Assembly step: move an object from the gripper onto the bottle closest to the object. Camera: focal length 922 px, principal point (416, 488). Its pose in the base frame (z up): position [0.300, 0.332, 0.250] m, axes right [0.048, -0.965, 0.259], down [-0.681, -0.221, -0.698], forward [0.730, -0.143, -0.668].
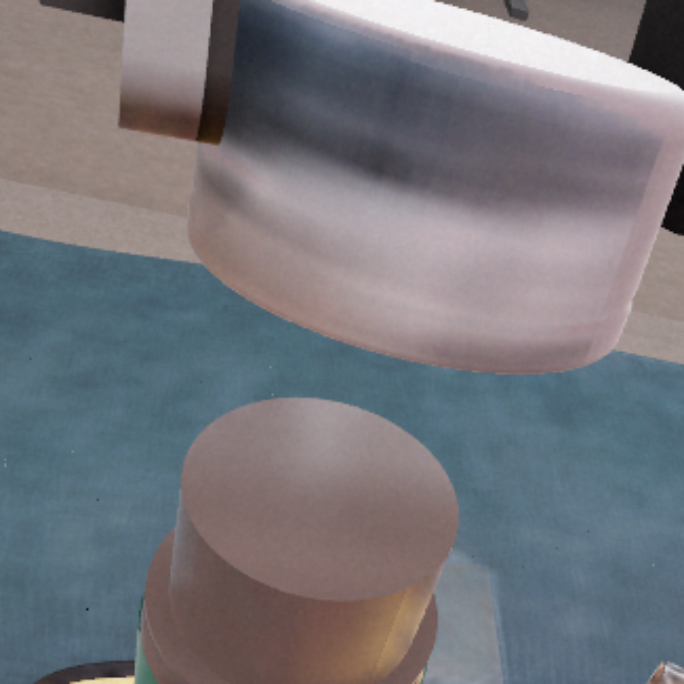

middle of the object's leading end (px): (408, 273)
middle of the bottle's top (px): (324, 488)
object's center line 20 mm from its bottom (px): (467, 35)
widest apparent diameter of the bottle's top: 283 px
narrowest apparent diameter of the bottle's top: 195 px
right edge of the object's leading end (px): (616, 328)
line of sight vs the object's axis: 72°
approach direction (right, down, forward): [-0.26, 0.70, 0.67]
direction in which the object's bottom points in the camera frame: [-0.24, 0.82, 0.51]
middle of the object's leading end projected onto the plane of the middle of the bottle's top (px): (340, 501)
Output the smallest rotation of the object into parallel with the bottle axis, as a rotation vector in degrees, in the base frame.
[1, -11, 0]
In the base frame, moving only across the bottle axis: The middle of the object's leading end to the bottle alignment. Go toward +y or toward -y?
+y
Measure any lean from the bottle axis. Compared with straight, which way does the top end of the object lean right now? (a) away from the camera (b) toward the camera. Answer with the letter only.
a
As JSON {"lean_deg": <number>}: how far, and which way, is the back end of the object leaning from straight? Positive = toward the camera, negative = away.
{"lean_deg": -11}
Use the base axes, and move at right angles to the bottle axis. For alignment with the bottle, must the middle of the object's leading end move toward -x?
no
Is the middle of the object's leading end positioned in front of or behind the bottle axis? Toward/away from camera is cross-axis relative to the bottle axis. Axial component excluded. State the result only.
in front
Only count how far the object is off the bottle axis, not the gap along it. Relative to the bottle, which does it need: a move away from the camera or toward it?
away
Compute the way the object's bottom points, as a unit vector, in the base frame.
[-0.20, -0.02, -0.98]
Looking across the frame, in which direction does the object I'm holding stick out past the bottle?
To the right.
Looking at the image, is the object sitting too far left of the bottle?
No
